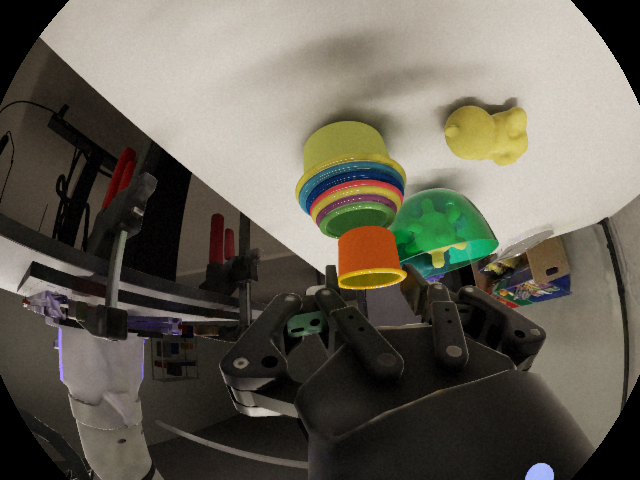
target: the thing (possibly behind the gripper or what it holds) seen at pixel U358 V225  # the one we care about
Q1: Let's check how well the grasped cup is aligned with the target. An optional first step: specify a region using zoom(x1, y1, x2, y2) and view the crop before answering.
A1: zoom(320, 190, 460, 330)
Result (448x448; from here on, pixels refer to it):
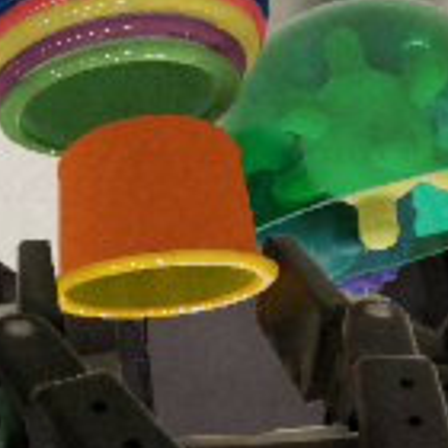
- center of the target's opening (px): [121, 113]
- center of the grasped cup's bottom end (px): [147, 150]
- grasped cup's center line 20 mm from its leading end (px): [155, 232]
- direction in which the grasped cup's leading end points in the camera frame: [-0.02, -0.91, 0.40]
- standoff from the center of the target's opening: 5.8 mm
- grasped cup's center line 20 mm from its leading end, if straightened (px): [161, 233]
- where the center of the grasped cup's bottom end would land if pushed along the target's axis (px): [143, 127]
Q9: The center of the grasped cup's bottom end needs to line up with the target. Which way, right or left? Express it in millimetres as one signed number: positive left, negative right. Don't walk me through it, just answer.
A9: 4.2
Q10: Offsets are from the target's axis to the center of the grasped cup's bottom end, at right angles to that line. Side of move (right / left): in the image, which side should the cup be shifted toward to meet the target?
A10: Left
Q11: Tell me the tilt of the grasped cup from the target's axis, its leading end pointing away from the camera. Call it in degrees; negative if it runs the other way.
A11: 2.6
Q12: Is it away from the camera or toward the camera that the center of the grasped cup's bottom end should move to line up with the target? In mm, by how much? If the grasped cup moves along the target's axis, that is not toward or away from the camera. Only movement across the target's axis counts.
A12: toward, 10.3 mm
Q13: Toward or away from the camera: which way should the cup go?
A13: Toward the camera
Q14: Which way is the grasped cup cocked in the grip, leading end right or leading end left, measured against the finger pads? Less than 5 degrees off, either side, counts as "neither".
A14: neither
